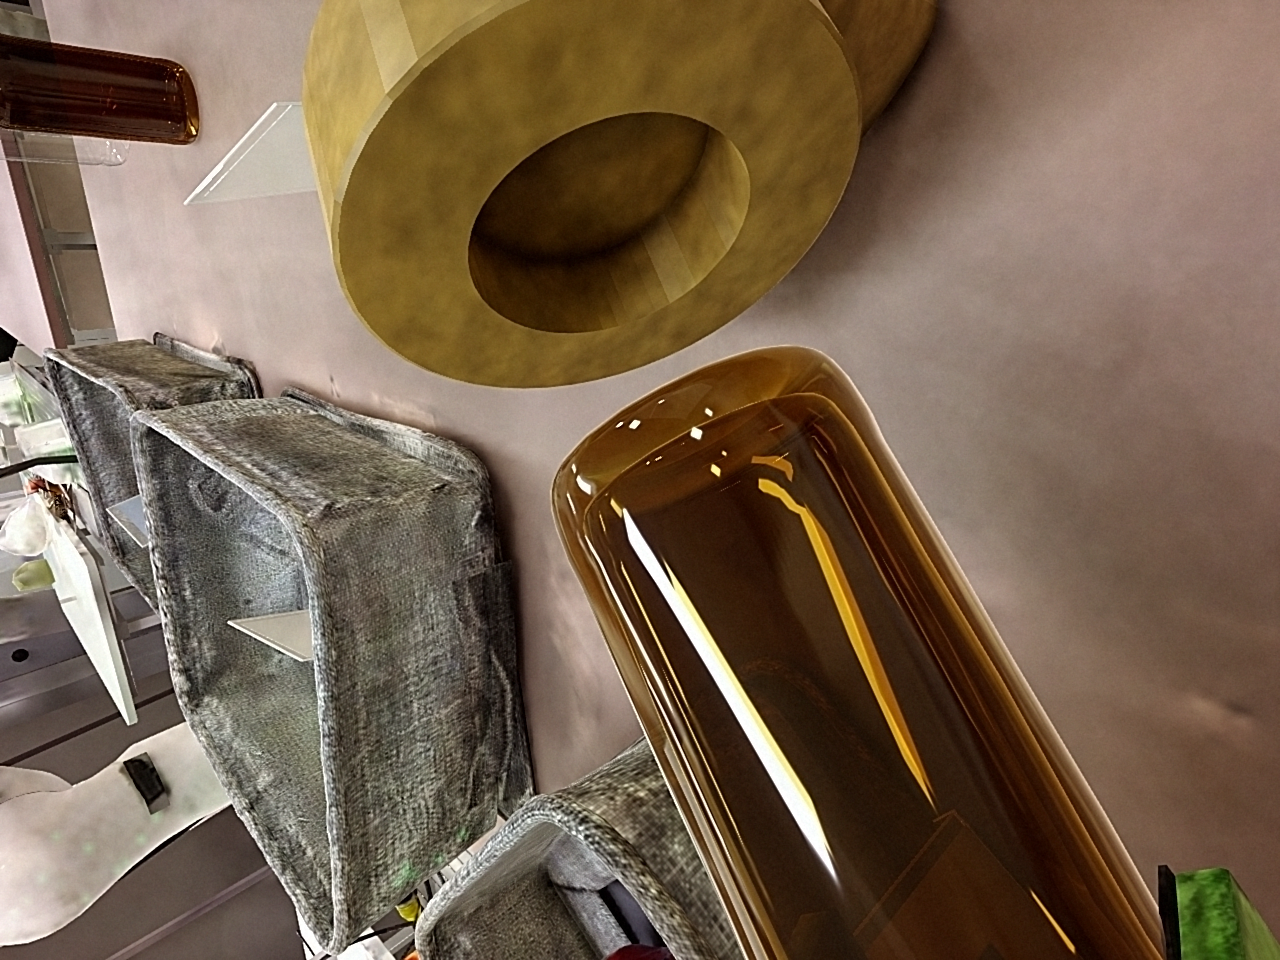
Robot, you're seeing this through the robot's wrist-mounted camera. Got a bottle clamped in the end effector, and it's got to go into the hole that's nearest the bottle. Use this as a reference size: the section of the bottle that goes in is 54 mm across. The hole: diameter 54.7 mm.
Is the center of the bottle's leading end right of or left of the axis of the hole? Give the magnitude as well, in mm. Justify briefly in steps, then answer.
Leading end at (683, 424), hole at (613, 242)
Gap along the axis ≈ 39.7 mm
Pushed straight in, it lands at (610, 244)
Its miss has a component of 3.8 px left
Scale that way ≈ 5.35 px/mm
Offset = 3.8 / 5.35 = 0.7 mm
Answer: Left, 0.7 mm
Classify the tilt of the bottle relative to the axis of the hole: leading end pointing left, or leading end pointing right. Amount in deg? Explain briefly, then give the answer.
Leading end at (683, 424)
50 mm back along its center line: (827, 707)
If it were straight, that would be at (804, 720)
The difference has a component of 26.3 px right
At about 6.85 px/mm, that's 26.3 / 6.85 = 3.8 mm
Its rear end leans asin(3.8 / 50) = 4° that way, so its leading end points left
Answer: Left, 4 degrees
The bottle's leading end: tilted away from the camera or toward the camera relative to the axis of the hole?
Toward
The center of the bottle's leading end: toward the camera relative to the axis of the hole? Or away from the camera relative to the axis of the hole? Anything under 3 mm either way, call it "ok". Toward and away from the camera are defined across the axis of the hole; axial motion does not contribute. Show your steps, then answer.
Leading end at (683, 424), hole at (613, 242)
Gap along the axis ≈ 39.7 mm
Pushed straight in, it lands at (610, 244)
Its miss has a component of 1.3 px away from the camera
Scale that way ≈ 3.5 px/mm
Offset = 1.3 / 3.5 = 0.4 mm
Answer: ok
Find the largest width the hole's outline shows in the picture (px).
296 px
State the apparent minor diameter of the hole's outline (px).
199 px
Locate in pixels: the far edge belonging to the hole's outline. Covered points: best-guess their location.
(644, 317)
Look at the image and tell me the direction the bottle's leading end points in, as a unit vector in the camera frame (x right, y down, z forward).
[-0.42, -0.87, 0.25]
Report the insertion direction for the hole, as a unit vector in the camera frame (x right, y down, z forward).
[-0.32, -0.88, 0.35]
